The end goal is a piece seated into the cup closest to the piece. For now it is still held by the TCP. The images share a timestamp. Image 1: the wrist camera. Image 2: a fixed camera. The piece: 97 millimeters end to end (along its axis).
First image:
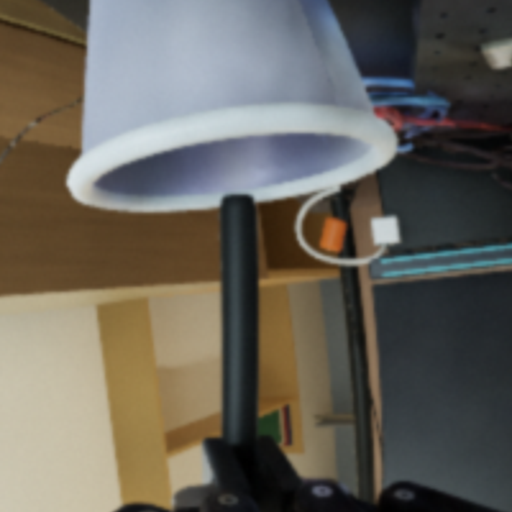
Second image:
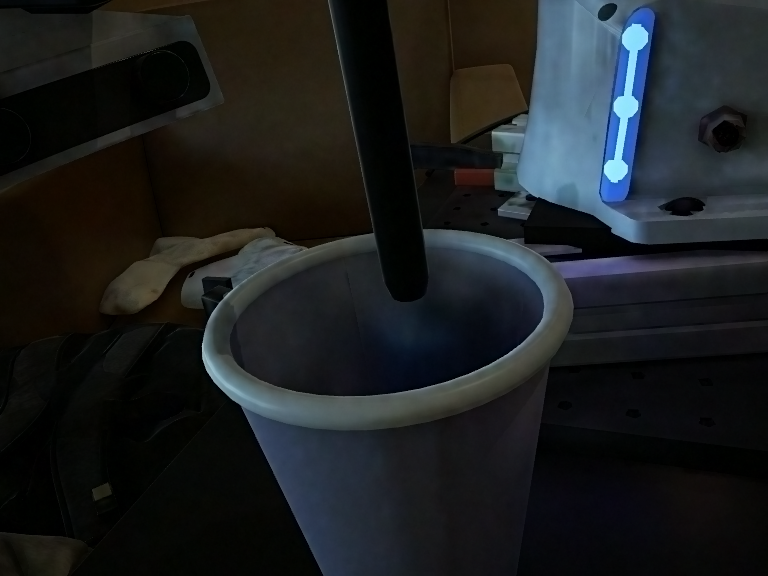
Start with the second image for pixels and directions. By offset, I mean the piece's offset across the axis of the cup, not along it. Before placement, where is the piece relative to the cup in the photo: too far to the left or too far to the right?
It's too far to the right.

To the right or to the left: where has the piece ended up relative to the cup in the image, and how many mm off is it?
To the right, 6.3 mm

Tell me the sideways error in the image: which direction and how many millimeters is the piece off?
Right, 6.3 mm

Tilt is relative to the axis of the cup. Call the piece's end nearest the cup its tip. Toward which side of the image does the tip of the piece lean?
Right

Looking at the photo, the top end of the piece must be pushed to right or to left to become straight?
right

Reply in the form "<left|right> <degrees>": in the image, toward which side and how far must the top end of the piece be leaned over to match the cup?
right 2

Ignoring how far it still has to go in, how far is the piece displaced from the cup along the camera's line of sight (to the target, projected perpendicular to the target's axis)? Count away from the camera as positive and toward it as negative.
-4.9 mm

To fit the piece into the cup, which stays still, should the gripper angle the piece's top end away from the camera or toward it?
Angle the top end 6 degrees away from the camera.

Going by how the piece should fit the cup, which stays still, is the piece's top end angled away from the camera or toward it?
The top end is angled 6 degrees toward the camera.

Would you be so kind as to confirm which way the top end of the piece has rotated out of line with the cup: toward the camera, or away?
Toward
